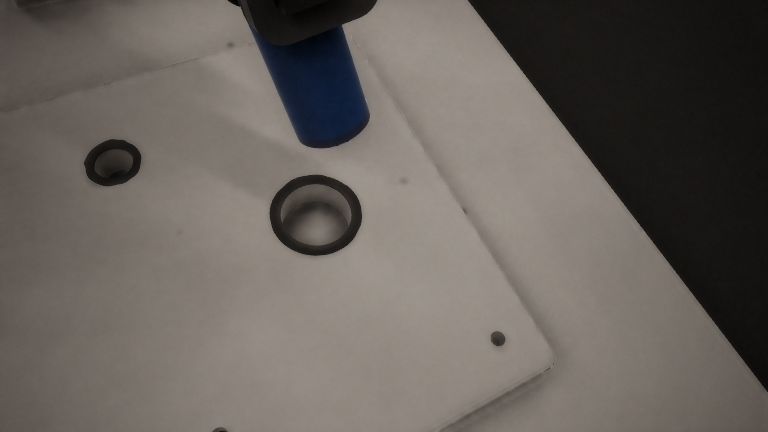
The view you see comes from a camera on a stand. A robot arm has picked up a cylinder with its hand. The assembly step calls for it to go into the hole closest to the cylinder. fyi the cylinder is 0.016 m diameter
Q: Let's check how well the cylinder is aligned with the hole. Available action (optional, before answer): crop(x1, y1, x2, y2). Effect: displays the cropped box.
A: crop(180, 0, 500, 320)
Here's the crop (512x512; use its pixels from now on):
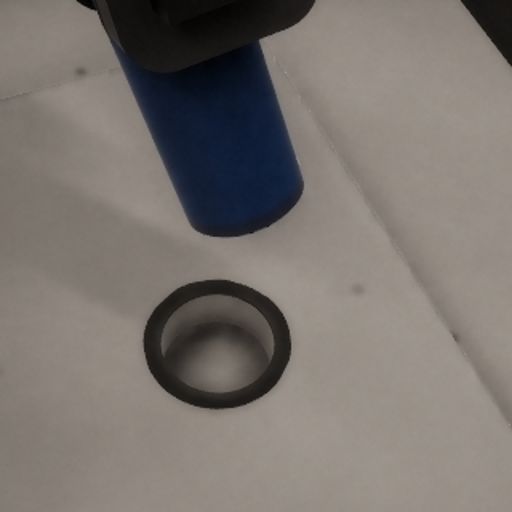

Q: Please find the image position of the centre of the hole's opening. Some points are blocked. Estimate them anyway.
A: (218, 341)

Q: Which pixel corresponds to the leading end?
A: (246, 201)

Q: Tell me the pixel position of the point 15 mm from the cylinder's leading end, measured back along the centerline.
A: (208, 101)

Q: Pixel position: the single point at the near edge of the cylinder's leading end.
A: (236, 239)

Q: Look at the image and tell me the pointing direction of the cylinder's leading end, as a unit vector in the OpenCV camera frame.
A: [0.25, 0.70, 0.67]

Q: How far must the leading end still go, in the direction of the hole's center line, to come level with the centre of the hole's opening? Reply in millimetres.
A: 23.3 mm

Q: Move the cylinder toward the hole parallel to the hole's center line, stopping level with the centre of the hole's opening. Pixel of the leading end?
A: (238, 293)

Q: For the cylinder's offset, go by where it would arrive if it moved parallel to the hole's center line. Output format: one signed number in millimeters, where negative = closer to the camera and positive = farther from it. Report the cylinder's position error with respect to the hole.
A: 8.6

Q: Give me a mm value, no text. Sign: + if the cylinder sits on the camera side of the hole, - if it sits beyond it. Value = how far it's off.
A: -8.6

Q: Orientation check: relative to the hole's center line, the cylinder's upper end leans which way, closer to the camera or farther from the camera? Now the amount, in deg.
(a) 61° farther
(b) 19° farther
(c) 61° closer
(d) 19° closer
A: b

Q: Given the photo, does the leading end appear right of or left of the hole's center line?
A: Right

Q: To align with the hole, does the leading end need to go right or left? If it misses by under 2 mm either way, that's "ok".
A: Left

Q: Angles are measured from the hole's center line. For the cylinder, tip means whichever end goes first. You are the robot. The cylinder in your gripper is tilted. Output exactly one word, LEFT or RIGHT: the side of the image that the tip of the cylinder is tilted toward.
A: RIGHT

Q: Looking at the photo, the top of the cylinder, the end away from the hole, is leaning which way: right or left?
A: left

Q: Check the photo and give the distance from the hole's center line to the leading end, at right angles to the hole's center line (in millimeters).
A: 8.9 mm
